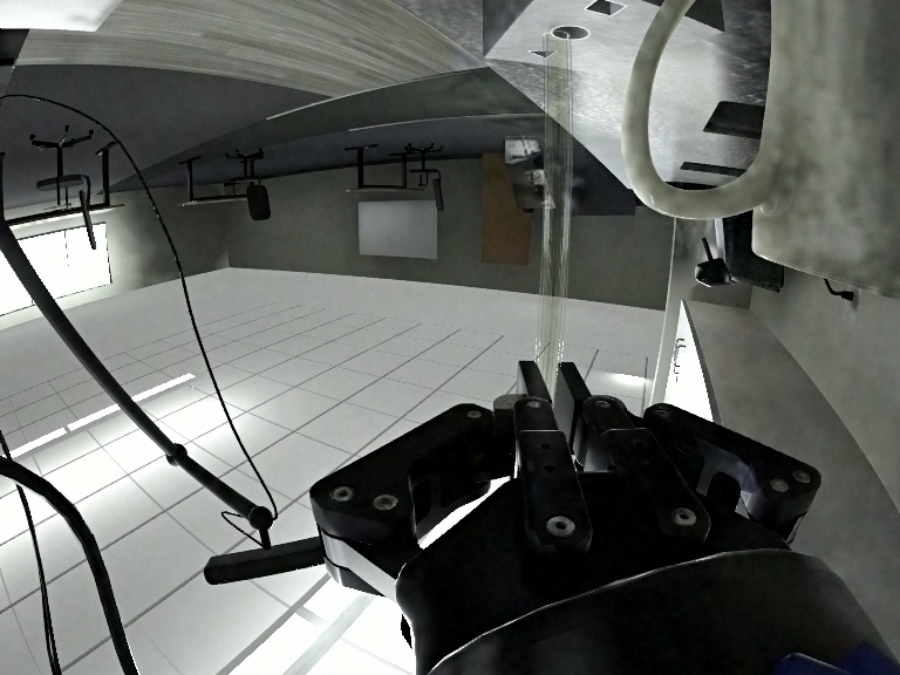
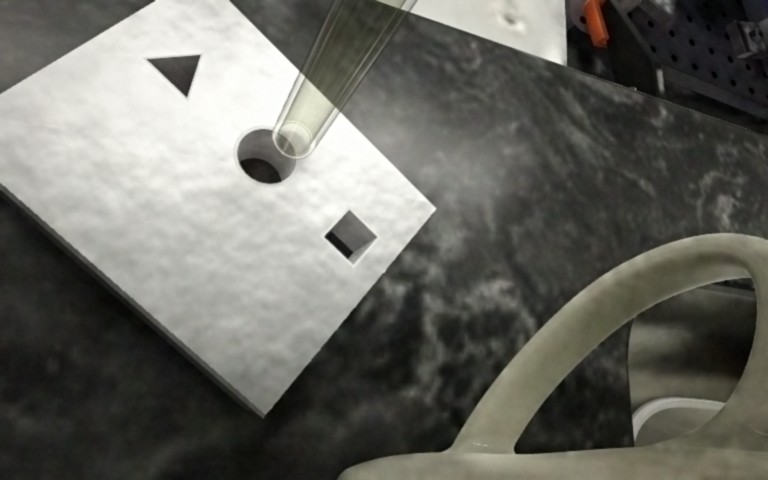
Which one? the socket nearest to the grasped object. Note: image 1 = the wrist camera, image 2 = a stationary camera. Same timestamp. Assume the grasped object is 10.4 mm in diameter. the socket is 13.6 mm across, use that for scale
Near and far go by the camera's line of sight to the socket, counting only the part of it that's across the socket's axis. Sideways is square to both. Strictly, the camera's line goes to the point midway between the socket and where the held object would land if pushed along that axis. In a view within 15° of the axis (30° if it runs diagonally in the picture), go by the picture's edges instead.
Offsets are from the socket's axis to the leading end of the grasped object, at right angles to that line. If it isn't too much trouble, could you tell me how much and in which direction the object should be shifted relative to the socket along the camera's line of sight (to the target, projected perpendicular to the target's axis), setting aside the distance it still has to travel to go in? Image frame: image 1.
4 mm away from the camera
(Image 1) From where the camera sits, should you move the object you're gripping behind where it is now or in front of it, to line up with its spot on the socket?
Behind
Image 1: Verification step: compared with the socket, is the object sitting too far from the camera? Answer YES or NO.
NO
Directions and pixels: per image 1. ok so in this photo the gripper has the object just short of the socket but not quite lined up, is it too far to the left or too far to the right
too far to the left
